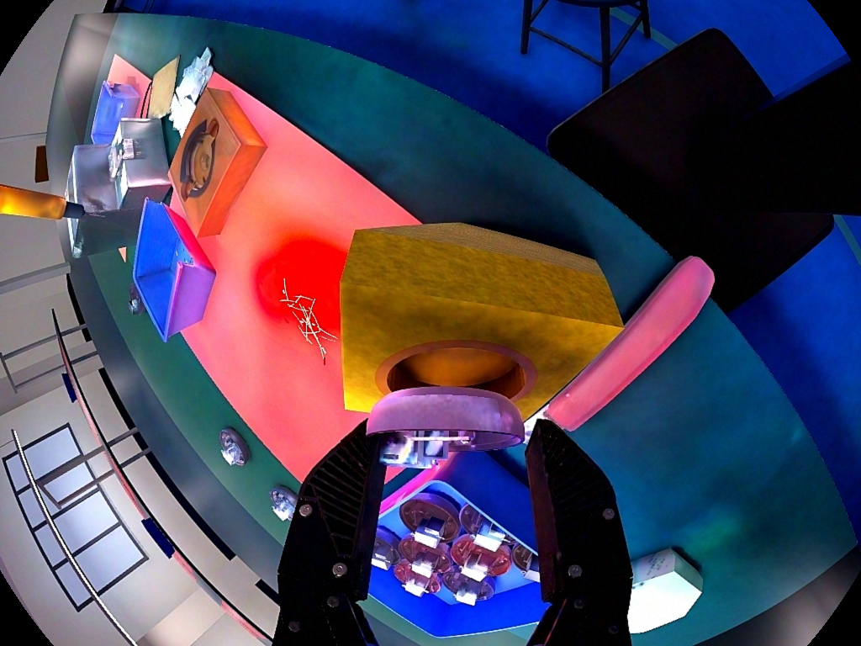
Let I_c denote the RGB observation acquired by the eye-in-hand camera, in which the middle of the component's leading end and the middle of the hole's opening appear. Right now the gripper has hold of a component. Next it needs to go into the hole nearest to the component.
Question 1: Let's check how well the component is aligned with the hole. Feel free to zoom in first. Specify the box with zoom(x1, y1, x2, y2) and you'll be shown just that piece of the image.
zoom(300, 200, 590, 490)
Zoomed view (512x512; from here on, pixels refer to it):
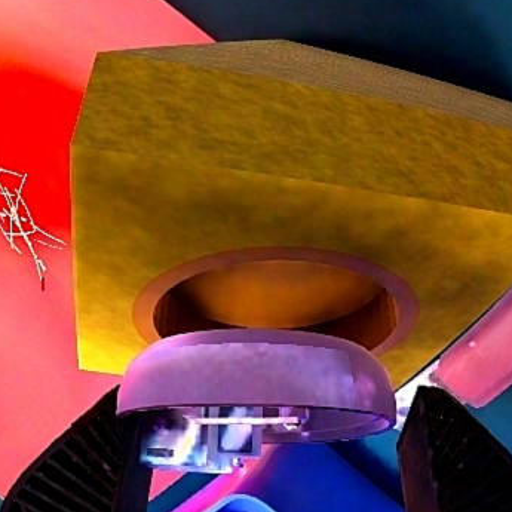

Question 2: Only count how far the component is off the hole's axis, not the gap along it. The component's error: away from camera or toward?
Toward the camera.

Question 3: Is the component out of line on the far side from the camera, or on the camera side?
On the camera side, 10.8 mm.

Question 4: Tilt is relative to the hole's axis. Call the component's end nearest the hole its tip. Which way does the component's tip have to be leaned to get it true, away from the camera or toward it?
Away

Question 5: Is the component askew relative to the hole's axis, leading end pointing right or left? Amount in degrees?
1° right
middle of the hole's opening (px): [275, 326]
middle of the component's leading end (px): [257, 361]
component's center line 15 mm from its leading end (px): [256, 423]
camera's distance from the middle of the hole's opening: 16.1 cm

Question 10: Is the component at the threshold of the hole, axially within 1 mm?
no
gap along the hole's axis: 14.7 mm
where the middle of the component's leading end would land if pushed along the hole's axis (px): [257, 307]
